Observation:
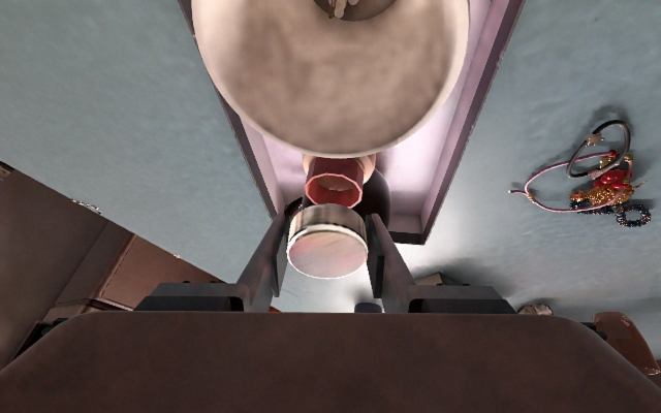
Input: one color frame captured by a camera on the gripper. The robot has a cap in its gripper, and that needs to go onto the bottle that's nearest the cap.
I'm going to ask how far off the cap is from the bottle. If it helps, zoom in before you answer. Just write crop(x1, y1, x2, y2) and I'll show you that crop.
crop(260, 150, 390, 280)
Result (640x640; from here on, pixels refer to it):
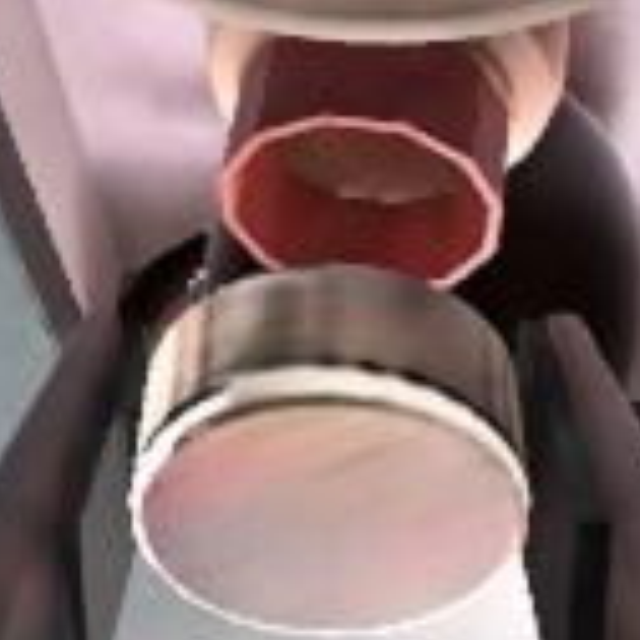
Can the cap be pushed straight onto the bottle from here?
Not yet. Tilt the cap's back end 6 degrees to the left and 11 degrees further from the camera, pivoting on its leading end. Then guide it straight on.
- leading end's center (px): (332, 392)
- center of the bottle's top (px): (358, 213)
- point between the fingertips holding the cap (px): (332, 405)
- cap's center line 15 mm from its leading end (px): (330, 499)
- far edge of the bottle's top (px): (345, 294)
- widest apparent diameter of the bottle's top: 282 px
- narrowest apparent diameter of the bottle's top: 174 px
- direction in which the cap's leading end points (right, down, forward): [0.01, -0.69, 0.73]
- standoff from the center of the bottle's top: 26.0 mm
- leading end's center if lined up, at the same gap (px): (329, 393)
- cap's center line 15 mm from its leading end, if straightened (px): (313, 512)
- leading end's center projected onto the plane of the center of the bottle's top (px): (361, 211)
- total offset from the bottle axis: 0.6 mm
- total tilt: 13 degrees
